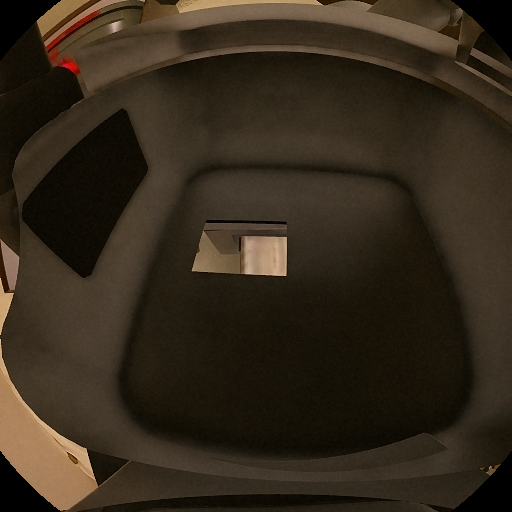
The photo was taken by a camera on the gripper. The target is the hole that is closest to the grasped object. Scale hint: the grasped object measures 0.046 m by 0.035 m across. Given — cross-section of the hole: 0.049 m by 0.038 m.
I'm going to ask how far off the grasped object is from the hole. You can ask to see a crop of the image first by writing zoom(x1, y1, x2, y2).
zoom(170, 150, 340, 320)
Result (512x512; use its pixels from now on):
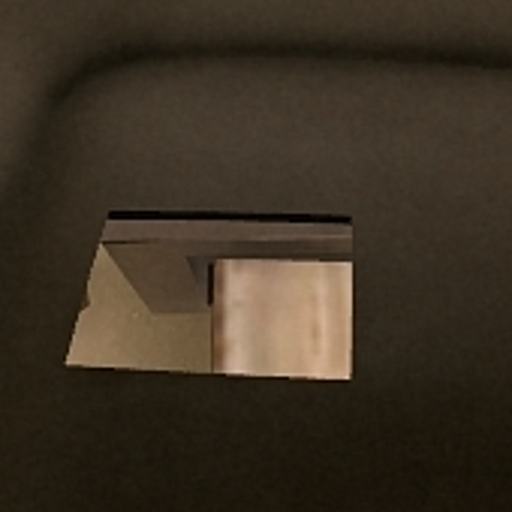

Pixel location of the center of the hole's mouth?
(296, 281)

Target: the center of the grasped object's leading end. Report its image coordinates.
(310, 288)

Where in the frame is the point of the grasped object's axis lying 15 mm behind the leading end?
(312, 349)

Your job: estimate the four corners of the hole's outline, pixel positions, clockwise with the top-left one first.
(184, 255), (407, 252), (385, 303), (206, 305)

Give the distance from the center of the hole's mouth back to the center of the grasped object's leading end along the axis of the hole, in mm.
2.7 mm

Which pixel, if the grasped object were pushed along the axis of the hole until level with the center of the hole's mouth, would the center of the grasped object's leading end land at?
(309, 277)

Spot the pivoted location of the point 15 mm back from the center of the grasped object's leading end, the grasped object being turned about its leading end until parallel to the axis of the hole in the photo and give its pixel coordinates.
(311, 349)

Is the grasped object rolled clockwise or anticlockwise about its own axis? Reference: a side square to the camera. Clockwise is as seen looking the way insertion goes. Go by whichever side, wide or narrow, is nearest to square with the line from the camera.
Clockwise

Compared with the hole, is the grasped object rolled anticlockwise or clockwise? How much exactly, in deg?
Clockwise, 8°

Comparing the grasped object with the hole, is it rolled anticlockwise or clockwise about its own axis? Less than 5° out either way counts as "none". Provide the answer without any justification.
Clockwise

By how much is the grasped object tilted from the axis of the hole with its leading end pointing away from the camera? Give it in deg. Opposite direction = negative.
0

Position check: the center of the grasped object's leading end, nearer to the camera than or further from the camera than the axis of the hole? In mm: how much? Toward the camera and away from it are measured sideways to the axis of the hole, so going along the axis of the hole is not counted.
Unclear from this view: probably between 9.0 mm nearer and 1.0 mm further. I'd look again from closer, or from another side.
